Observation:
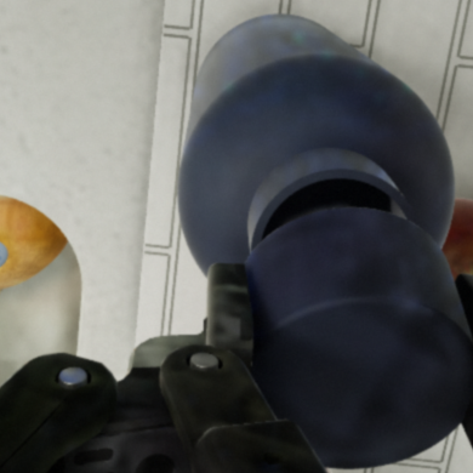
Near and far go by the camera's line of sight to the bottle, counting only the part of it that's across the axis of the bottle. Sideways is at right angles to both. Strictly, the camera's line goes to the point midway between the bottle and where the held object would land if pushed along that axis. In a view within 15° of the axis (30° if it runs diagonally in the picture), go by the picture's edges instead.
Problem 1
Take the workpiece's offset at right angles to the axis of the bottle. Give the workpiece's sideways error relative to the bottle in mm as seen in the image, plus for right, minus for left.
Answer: -2 mm
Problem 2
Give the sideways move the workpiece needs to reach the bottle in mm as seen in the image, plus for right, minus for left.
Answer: +2 mm
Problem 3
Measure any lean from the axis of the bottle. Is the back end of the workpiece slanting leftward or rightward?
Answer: It slants leftward.
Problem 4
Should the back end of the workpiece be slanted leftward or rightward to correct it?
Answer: It should be slanted rightward.
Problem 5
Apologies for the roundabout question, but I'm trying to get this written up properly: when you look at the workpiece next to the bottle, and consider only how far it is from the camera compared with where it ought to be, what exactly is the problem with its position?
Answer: It's too far from the camera
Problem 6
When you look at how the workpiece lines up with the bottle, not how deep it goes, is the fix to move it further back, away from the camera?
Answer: No
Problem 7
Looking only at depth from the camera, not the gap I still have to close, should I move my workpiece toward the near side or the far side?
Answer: Toward the near side.
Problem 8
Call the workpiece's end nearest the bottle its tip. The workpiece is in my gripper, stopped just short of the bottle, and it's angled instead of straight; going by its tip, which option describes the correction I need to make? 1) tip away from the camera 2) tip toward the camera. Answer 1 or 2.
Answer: 1
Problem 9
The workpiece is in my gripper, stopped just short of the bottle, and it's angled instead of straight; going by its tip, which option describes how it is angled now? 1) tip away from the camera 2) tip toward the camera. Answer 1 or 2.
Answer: 2
